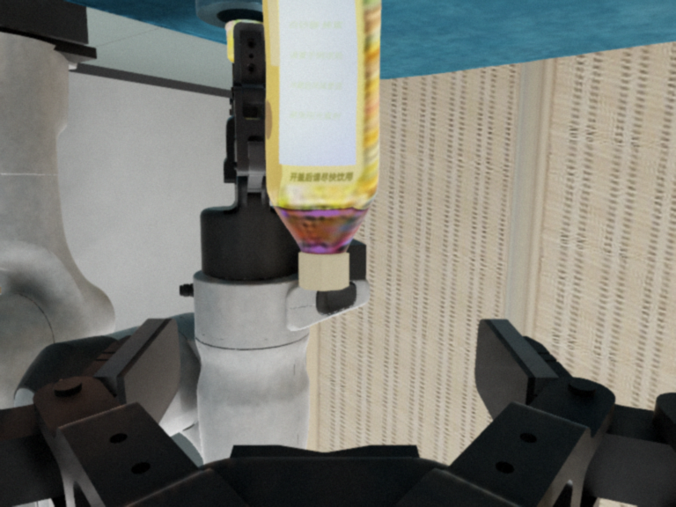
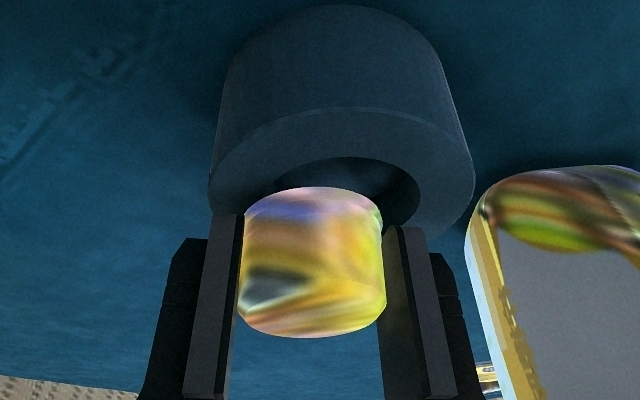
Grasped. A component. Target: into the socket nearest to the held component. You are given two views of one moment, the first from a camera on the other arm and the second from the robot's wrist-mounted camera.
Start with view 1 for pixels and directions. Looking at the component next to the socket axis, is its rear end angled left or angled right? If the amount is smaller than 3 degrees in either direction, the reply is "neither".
neither

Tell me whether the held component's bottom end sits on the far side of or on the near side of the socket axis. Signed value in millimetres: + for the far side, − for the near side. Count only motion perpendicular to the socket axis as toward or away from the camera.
+7.2

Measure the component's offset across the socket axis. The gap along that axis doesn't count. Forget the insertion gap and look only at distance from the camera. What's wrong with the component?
Too far from the camera.

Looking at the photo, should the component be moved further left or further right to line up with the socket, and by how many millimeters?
Further left, 3.0 mm

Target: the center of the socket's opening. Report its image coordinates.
(245, 18)

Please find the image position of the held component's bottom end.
(249, 26)

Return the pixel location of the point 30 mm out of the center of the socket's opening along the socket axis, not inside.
(246, 62)

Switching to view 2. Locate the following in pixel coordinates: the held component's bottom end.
(311, 225)

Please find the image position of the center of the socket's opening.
(340, 207)

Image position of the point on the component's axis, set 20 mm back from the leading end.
(313, 302)

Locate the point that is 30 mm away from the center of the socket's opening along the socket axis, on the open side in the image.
(348, 324)

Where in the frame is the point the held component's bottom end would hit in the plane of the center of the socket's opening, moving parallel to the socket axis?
(311, 213)

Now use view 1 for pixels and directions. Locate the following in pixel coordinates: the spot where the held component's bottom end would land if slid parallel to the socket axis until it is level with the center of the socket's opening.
(249, 21)
